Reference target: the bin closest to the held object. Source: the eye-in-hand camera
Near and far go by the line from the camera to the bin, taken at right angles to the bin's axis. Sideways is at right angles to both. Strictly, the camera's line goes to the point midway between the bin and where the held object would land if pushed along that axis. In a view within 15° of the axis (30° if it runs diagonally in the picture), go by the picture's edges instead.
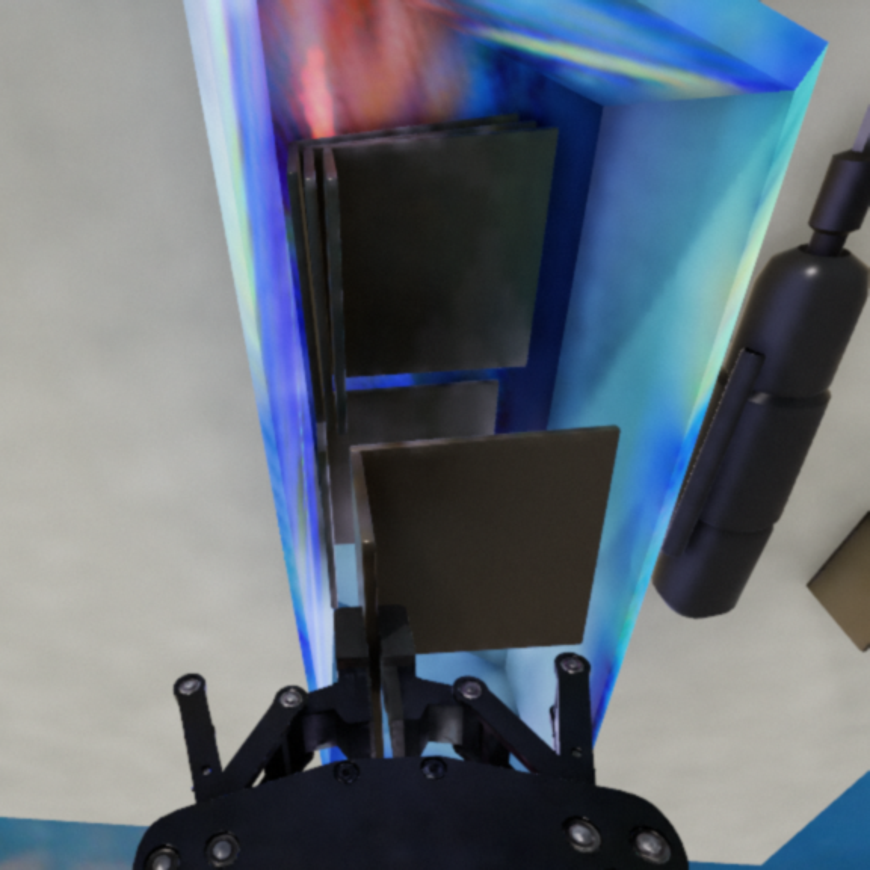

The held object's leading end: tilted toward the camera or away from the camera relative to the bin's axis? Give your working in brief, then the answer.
If it were straight, the held object would be seen about 46° from end-on
It's seen about 43° from end-on
Its back end leans 46 - 43 = 3° toward the camera, so its leading end points away from the camera
Final answer: away
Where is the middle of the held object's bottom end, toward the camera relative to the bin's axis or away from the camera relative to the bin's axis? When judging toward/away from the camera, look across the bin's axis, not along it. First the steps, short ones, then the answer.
Leading end at (474, 550), bin at (479, 552)
Gap along the axis ≈ 4.7 mm
Pushed straight in, it lands at (471, 539)
Its miss has a component of 15.2 px toward the camera
Scale that way ≈ 2.36 px/mm
Offset = 15.2 / 2.36 = 6.4 mm
Final answer: toward
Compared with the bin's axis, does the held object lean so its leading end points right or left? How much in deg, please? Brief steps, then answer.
Leading end at (474, 550)
30 mm back along its center line: (502, 628)
If it were straight, that would be at (500, 634)
The difference has a component of 3.4 px right
At about 4.02 px/mm, that's 3.4 / 4.02 = 0.8 mm
Its back end leans asin(0.8 / 30) = 2° that way, so its leading end points left
Final answer: left, 2°
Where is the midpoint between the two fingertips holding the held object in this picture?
(370, 627)
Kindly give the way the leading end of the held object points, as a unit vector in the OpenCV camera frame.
[0.01, -0.51, 0.86]
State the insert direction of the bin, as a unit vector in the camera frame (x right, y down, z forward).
[0.01, -0.57, 0.82]
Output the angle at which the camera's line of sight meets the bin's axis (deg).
47°
